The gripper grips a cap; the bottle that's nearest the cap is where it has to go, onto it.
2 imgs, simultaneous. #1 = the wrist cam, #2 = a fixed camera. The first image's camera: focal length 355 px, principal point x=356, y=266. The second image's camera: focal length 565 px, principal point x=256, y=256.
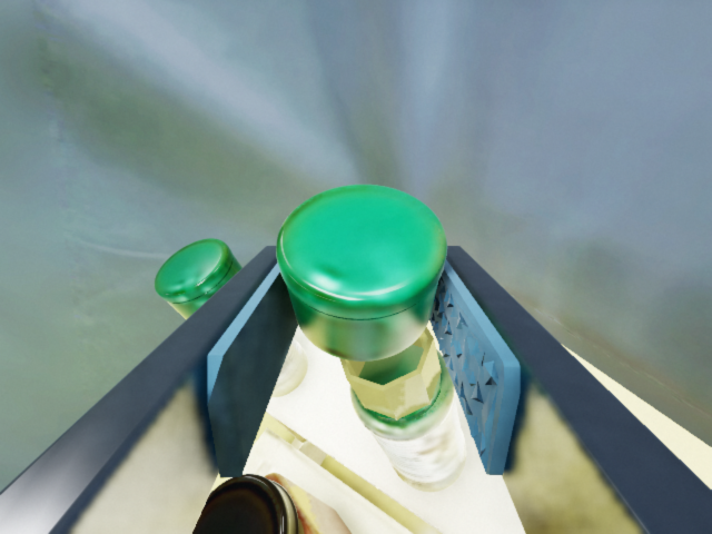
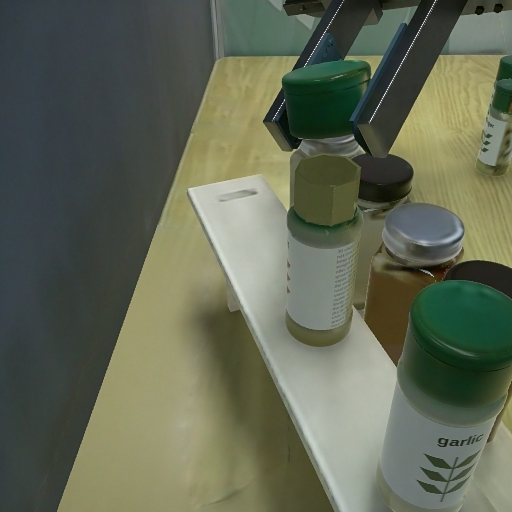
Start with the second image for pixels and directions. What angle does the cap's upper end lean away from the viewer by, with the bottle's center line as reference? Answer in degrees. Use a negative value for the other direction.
11

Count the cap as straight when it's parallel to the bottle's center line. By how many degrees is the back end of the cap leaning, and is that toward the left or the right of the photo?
10°, toward the left.

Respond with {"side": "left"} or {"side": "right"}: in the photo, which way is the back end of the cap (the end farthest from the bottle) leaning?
{"side": "left"}

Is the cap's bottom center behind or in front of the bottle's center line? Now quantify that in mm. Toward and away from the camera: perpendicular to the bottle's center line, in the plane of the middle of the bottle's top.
In front, 1 mm

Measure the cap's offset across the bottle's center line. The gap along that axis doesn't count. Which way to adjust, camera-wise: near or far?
Far.
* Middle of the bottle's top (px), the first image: x=382, y=342
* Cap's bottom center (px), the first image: x=362, y=298
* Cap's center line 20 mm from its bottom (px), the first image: x=361, y=243
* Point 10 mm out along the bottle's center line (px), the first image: x=374, y=323
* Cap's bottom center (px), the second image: x=331, y=126
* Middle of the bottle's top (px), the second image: x=328, y=169
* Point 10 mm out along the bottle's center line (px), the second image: x=329, y=148
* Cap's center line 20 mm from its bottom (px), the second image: x=325, y=77
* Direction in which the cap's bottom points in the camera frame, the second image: [0.17, 0.88, 0.45]
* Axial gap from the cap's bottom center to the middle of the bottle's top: 20 mm
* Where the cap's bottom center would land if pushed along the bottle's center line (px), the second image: x=328, y=169
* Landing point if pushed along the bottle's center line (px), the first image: x=381, y=342
